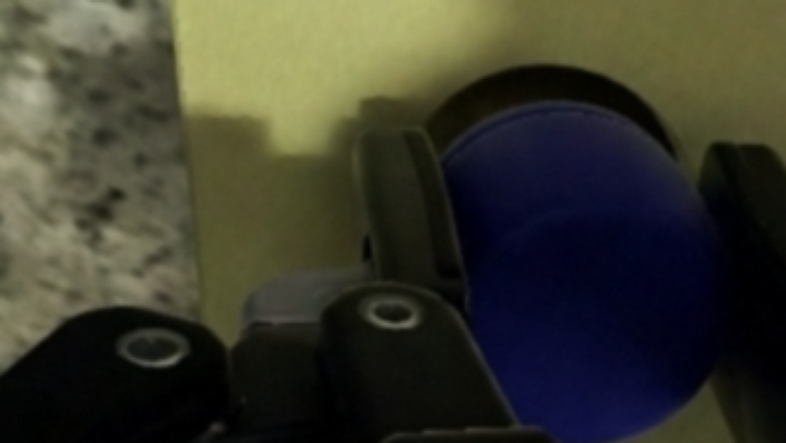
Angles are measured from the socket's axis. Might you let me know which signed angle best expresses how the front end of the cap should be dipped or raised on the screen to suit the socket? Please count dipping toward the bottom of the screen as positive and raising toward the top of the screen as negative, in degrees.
+17°
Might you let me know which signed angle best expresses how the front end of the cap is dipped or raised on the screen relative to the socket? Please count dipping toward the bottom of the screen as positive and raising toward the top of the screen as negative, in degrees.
-17°
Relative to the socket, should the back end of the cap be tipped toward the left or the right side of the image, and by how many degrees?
Toward the left side, 7 degrees
